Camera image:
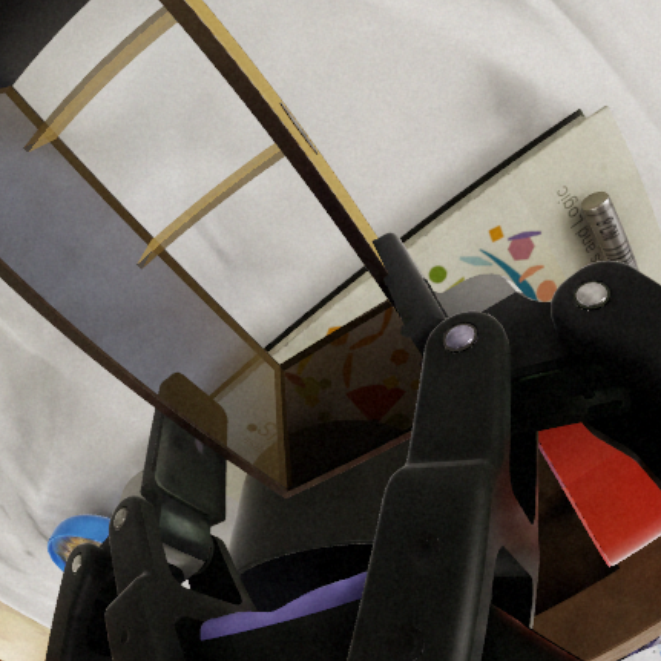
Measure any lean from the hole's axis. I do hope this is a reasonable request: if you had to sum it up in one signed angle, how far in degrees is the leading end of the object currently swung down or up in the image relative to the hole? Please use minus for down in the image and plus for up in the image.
+9°

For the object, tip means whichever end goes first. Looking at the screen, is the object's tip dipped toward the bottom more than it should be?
No

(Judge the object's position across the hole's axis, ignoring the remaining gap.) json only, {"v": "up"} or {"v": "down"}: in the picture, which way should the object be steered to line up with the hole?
{"v": "down"}

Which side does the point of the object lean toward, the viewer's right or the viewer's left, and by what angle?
The viewer's left, 8°

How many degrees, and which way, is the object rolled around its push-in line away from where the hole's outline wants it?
2° clockwise.

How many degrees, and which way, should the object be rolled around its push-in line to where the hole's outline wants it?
2° counterclockwise.

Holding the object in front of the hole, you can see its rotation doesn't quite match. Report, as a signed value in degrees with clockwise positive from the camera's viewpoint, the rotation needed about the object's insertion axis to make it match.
-2 degrees

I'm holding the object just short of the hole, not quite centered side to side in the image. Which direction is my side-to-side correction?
Rightward.
